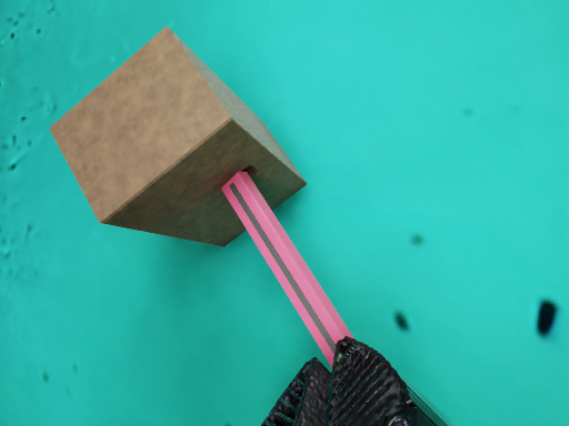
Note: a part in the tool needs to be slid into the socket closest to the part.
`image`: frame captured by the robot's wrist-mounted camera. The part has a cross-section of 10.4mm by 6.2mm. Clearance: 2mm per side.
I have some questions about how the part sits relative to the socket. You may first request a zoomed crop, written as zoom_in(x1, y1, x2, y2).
zoom_in(170, 120, 300, 250)
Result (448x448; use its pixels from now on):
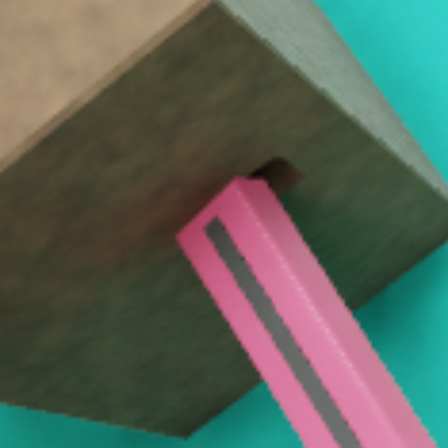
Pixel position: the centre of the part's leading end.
[218, 208]
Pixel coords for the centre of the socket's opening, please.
[242, 203]
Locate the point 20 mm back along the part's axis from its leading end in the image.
[310, 354]
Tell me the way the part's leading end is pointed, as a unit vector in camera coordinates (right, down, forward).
[-0.53, -0.80, 0.28]
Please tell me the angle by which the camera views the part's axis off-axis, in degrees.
67
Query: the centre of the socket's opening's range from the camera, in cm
18.3 cm
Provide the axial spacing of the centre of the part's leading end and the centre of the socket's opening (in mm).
1
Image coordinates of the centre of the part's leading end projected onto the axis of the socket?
[246, 209]
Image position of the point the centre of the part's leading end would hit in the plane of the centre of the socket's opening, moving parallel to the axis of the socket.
[214, 202]
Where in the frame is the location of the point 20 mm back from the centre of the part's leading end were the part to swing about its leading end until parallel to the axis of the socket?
[313, 351]
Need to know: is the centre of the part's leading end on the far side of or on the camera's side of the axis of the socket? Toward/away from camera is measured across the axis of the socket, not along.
Camera's side
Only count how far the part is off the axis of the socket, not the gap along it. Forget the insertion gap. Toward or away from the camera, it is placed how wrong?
Too much toward the camera
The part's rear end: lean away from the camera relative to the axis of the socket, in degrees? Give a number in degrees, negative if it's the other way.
1
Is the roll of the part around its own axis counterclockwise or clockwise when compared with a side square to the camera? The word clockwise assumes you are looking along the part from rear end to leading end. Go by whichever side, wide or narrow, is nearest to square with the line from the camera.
Counterclockwise
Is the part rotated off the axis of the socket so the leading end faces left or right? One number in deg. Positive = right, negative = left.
1
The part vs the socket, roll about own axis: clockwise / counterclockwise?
Counterclockwise
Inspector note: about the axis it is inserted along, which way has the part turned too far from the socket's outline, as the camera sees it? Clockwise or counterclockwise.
counterclockwise
